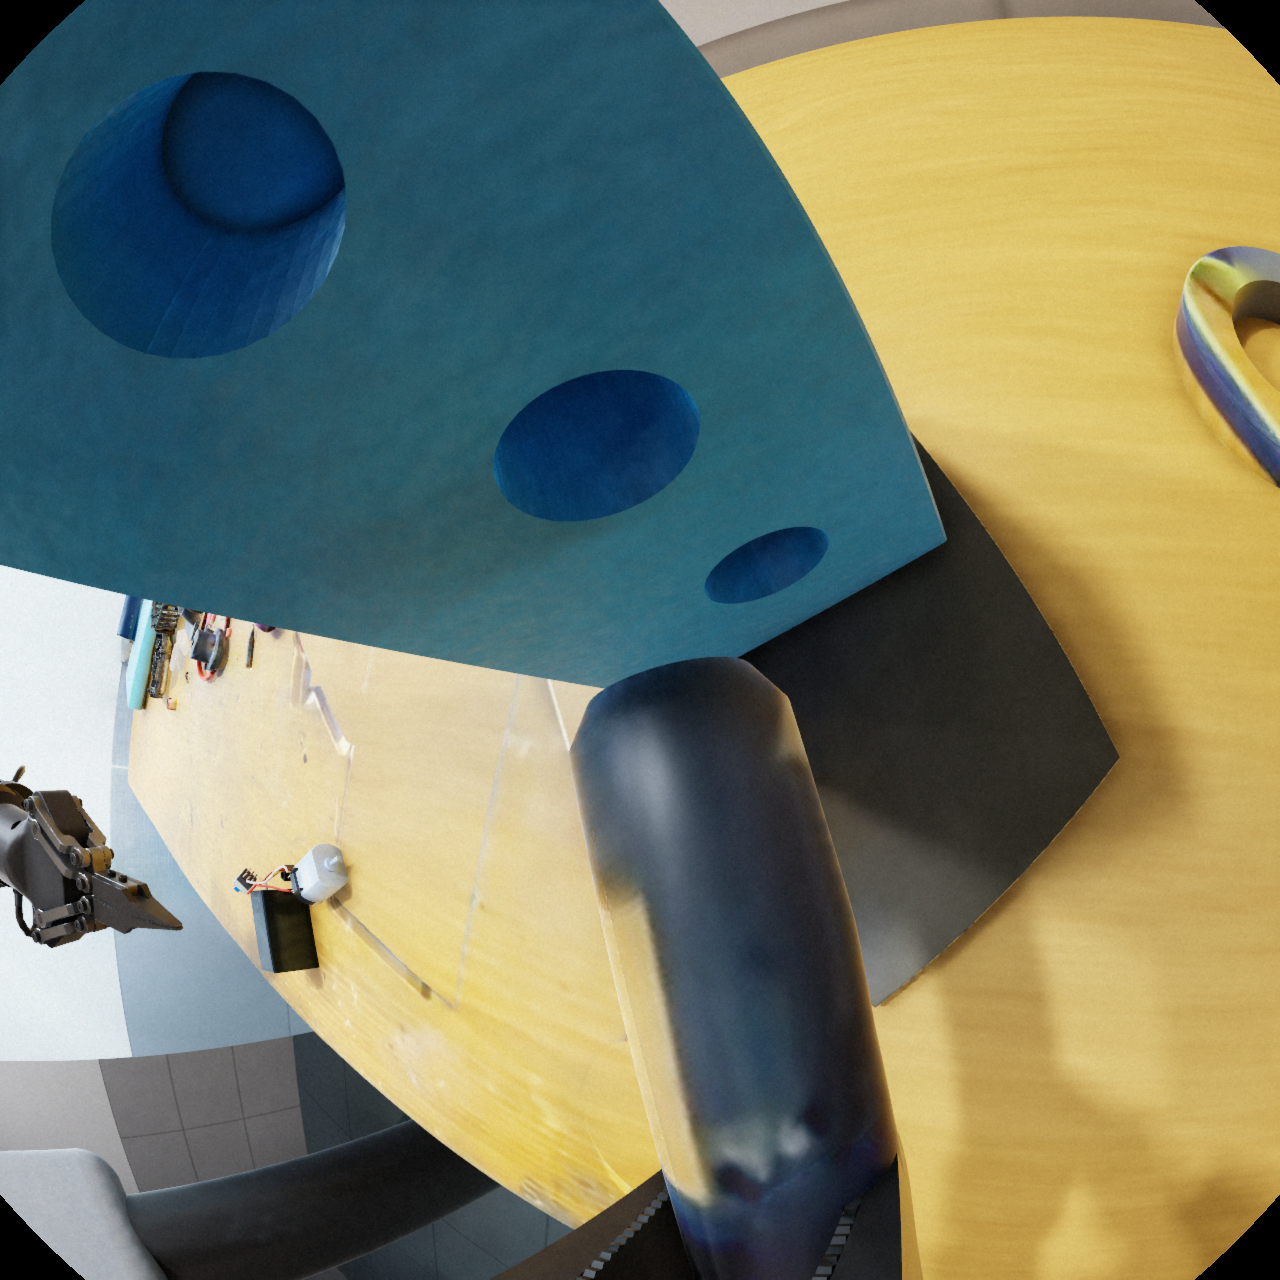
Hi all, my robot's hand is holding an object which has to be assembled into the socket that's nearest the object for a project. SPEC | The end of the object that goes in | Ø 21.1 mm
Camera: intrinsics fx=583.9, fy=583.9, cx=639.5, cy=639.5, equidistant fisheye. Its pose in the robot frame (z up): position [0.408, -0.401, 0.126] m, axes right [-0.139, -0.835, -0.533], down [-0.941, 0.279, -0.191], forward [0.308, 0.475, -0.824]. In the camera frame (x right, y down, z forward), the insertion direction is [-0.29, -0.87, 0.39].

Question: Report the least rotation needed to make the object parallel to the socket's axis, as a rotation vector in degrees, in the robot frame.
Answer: [0, -2, 4]
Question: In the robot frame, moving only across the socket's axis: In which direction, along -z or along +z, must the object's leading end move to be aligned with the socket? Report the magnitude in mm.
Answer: 4.6 mm +z
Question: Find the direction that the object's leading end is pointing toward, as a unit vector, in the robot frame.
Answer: [0.99, 0.11, -0.04]
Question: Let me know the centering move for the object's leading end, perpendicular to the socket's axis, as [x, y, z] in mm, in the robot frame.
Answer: [0.6, -3.4, 4.6]
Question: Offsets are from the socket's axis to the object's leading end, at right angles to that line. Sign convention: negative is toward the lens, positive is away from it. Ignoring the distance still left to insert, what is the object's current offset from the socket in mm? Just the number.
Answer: 5.6
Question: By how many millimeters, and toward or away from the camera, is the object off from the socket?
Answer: 5.6 mm away from the camera.
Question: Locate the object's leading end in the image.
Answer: (670, 692)
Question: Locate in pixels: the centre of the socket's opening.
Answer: (600, 454)
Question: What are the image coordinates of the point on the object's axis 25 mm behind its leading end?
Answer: (735, 958)
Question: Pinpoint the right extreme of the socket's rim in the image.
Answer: (701, 420)
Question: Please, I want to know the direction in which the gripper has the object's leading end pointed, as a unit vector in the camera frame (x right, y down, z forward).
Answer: [-0.21, -0.89, 0.39]
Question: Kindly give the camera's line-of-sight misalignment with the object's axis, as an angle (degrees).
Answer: 73
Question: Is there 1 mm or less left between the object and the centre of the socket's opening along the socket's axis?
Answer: no
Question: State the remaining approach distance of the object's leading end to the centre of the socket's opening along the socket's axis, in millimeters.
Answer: 25.1 mm
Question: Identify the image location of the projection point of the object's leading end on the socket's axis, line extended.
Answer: (677, 669)
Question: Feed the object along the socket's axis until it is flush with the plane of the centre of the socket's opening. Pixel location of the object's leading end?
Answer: (600, 488)
